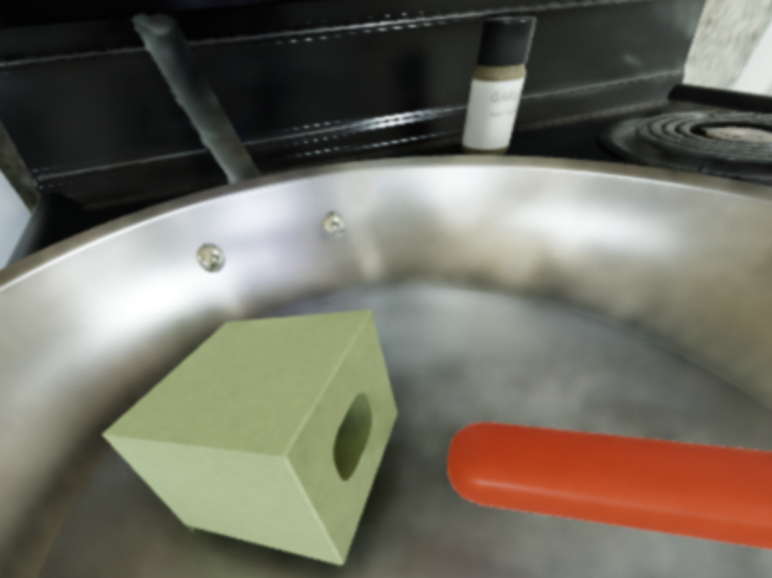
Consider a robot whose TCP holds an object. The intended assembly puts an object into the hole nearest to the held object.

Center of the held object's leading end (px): [449, 456]
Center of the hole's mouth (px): [354, 434]
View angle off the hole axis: 66°
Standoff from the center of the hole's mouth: 21 mm
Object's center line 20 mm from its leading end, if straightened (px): [574, 468]
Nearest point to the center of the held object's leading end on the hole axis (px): [451, 442]
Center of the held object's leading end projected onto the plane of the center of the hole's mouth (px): [351, 447]
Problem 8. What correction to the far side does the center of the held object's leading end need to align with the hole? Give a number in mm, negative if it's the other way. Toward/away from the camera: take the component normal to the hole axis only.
+1
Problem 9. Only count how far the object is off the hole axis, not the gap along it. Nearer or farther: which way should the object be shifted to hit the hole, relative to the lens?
Farther
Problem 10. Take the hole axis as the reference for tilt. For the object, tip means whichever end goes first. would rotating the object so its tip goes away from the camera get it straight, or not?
yes
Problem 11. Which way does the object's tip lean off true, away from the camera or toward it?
Toward
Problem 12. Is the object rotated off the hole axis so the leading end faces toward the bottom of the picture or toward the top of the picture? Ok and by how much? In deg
2° up
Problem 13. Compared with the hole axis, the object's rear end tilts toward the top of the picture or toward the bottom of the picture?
Down
